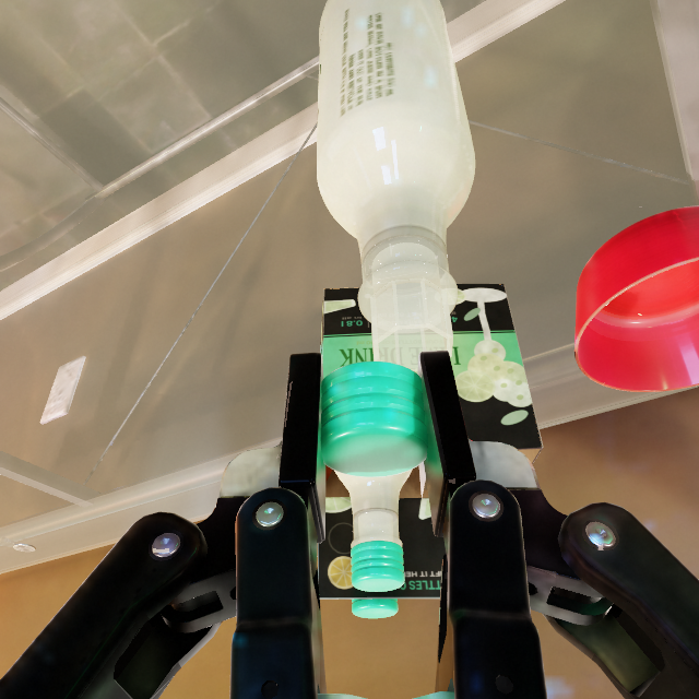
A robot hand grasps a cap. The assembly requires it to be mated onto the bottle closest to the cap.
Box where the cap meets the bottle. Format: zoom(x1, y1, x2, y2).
zoom(220, 210, 520, 510)
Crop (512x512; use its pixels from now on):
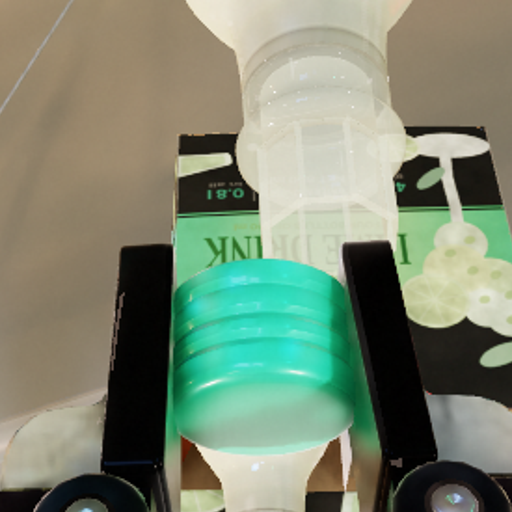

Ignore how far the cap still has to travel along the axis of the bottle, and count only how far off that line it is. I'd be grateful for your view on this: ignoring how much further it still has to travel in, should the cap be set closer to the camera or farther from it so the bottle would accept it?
closer

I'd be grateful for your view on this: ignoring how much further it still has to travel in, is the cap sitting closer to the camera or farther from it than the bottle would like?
farther

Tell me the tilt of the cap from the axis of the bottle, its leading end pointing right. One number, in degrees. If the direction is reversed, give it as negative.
0
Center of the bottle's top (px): (329, 238)
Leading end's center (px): (259, 306)
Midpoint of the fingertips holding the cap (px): (258, 290)
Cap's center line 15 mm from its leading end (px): (262, 403)
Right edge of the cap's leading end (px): (351, 300)
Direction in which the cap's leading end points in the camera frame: [-0.01, -0.82, 0.58]
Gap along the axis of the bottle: 7.9 mm
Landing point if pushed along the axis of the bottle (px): (257, 260)
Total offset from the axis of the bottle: 11.2 mm
